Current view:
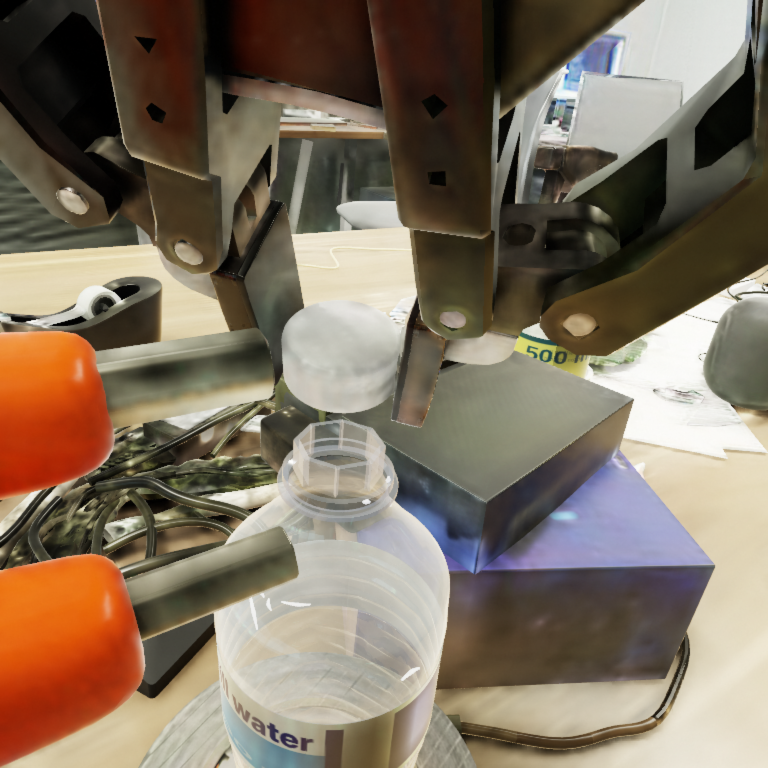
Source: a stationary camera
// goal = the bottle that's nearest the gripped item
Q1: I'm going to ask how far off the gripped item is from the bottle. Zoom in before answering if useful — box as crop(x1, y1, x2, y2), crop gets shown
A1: crop(240, 290, 500, 550)
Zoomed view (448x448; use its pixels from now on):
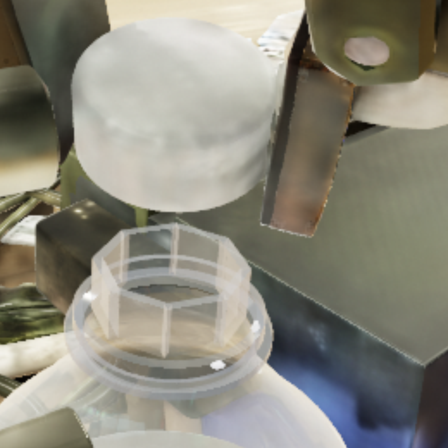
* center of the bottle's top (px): (172, 263)

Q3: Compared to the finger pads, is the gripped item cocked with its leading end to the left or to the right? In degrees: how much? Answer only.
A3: right, 1°
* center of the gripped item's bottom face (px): (175, 139)

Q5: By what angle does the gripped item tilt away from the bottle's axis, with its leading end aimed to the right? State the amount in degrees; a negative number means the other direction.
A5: -1
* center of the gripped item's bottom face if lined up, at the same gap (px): (180, 149)
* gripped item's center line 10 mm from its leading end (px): (179, 80)

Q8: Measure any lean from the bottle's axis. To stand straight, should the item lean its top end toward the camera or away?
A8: away

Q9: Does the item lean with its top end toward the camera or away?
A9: toward
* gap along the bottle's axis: 18 mm

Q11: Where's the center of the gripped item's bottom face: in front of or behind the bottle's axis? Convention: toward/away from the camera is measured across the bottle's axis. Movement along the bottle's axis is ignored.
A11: behind

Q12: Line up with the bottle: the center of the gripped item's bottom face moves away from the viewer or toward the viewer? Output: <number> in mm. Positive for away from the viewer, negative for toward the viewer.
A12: -3
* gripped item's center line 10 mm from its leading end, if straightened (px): (179, 69)
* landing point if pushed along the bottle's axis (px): (167, 252)
